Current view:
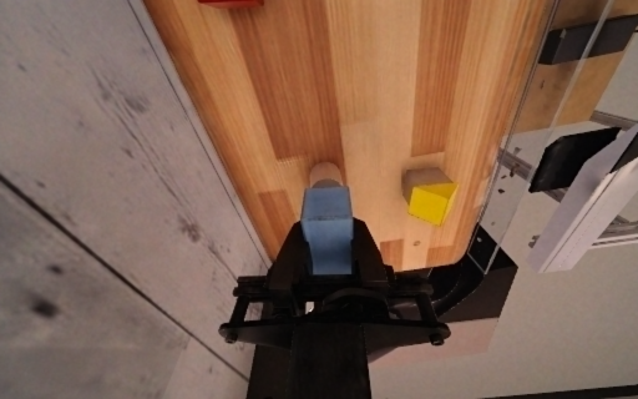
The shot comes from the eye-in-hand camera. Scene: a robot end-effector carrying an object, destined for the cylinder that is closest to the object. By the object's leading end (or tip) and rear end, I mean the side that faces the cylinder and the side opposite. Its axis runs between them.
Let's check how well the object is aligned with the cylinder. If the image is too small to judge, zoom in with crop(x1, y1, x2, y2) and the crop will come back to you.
crop(260, 150, 390, 280)
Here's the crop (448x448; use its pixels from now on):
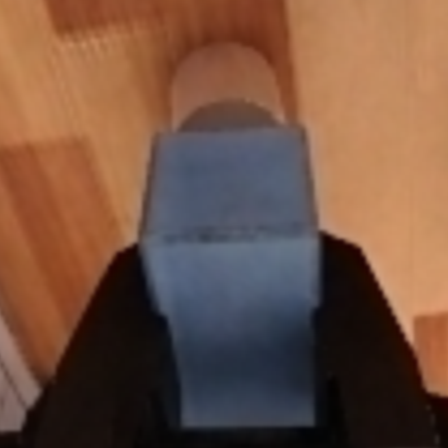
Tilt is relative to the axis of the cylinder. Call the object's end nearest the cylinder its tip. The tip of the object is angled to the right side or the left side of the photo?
It is angled to the right side.
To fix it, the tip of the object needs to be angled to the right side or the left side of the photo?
It needs to be angled to the left side.
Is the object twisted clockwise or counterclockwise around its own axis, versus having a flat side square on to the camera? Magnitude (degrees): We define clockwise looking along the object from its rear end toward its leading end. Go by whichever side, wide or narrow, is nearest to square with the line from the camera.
counterclockwise, 4 degrees
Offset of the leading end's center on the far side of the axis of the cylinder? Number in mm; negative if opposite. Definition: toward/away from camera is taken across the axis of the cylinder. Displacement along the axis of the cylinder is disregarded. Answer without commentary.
-0.2
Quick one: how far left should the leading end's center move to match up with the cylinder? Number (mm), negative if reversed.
-0.2
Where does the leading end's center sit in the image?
[240, 244]
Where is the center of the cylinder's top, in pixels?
[230, 149]
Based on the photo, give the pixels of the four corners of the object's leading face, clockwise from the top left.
[151, 129], [307, 120], [310, 336], [188, 340]
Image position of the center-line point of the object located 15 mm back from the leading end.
[240, 299]
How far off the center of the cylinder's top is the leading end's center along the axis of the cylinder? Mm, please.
34.7 mm
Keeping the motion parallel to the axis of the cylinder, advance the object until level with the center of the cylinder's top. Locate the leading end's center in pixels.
[229, 148]
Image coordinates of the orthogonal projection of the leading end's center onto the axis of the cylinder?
[241, 245]
